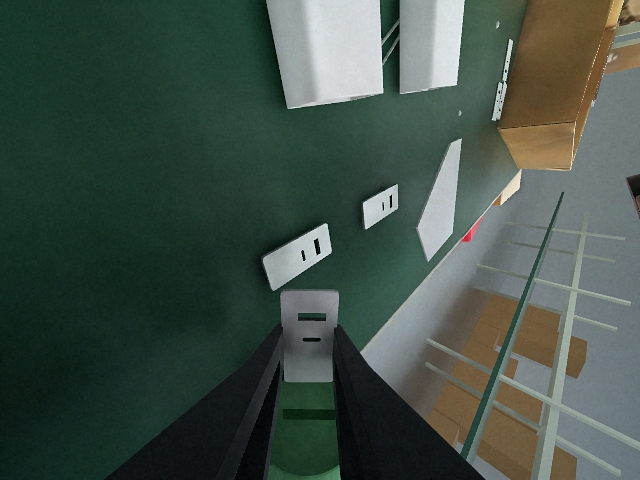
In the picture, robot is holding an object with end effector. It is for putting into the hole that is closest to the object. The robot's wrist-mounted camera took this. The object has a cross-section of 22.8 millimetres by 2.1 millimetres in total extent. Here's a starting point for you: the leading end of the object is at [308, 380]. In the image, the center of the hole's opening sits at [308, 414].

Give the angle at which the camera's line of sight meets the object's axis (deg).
36
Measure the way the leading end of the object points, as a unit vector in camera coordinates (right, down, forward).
[-0.03, 0.92, 0.40]
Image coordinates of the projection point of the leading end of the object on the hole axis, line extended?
[308, 384]
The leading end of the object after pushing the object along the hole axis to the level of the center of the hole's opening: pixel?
[309, 409]
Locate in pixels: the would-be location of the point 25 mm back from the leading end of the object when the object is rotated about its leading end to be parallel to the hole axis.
[308, 335]
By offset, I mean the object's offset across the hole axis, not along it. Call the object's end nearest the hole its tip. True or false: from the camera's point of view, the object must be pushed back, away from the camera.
False
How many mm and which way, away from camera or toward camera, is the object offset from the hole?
3 mm away from the camera.
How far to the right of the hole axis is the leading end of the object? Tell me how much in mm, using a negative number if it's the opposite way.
0
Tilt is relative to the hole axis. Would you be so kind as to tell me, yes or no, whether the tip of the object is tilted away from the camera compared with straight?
Yes
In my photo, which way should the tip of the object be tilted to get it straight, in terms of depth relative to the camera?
Toward the camera
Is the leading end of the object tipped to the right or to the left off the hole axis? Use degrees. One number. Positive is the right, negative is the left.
-1
